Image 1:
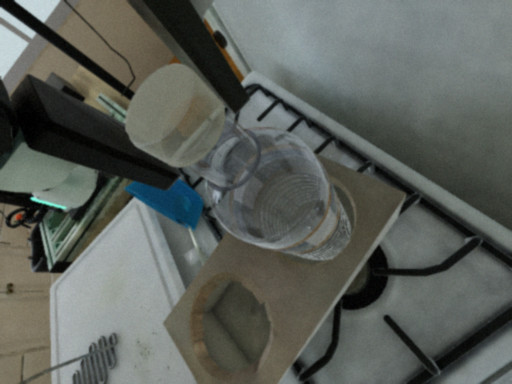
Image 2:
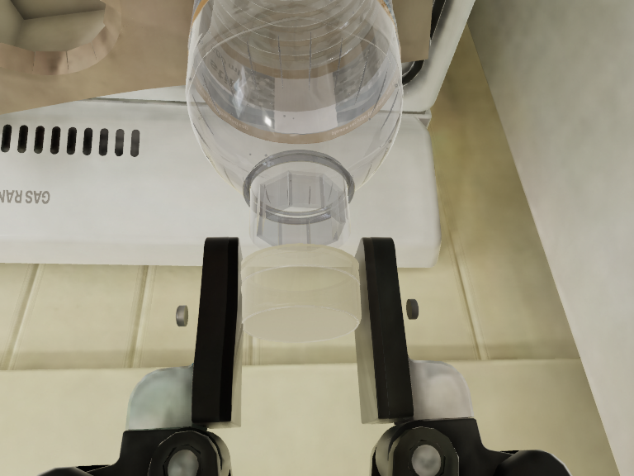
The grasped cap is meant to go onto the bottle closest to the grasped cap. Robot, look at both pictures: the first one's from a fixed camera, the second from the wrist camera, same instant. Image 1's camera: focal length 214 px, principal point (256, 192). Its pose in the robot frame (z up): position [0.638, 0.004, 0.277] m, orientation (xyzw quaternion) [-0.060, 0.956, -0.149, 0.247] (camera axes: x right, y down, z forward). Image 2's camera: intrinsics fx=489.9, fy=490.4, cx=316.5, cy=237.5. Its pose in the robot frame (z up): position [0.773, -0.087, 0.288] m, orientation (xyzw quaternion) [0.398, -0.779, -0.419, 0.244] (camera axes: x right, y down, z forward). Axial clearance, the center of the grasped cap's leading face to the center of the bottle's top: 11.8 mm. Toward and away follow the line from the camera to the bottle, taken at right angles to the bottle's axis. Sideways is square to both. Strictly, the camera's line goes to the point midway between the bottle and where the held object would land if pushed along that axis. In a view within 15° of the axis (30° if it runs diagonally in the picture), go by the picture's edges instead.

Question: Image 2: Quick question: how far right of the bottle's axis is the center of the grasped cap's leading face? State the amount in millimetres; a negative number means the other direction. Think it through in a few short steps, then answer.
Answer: Leading end at (299, 270), bottle at (300, 229)
Gap along the axis ≈ 11.8 mm
Pushed straight on, it lands at (298, 227)
Its miss has a component of 2.2 px left
Scale that way ≈ 4.13 px/mm
Offset = 2.2 / 4.13 = 0.5 mm
Final answer: -0.5
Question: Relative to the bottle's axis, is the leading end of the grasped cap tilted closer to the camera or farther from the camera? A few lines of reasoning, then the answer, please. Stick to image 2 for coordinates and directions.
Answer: If it were straight, the grasped cap would be seen about 62° from end-on
It's seen about 66° from end-on
Its back end leans 66 - 62 = 4° farther from the camera, so its leading end points closer to the camera
Final answer: Closer
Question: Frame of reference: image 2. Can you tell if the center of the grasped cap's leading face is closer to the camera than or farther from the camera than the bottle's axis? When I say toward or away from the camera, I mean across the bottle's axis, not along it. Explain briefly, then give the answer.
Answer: Image 2: leading end at (299, 270), bottle at (300, 229)
Image 1: leading end at (189, 128), bottle at (213, 145)
Let g be the gap along the axis, d the offset away from image 2's camera, and s the offset to the right in image 2
s ≈ -0.5 mm
In image 2 it looks 9.5 mm out along the axis: 0.84 g + 0.55 d = 9.5
In image 1 it looks 9.4 mm out along the axis: 0.76 g - 0.65 d - 0.03 s = 9.4
Solving: g = 11.8 mm, d = -0.7 mm
Final answer: Closer
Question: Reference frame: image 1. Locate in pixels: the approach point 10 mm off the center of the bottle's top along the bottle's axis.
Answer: (195, 130)
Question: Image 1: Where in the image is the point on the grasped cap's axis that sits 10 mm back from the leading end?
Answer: (165, 109)
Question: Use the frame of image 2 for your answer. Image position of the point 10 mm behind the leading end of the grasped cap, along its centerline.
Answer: (300, 312)
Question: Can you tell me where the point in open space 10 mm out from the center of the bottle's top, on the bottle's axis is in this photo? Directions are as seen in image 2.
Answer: (301, 265)
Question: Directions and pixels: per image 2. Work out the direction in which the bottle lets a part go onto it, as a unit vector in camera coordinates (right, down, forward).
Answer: [-0.05, -0.85, 0.53]
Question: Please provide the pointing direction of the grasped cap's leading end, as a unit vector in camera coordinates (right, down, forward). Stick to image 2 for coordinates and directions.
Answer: [-0.03, -0.88, 0.47]
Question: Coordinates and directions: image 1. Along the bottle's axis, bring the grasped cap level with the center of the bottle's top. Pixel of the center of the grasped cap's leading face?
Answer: (211, 145)
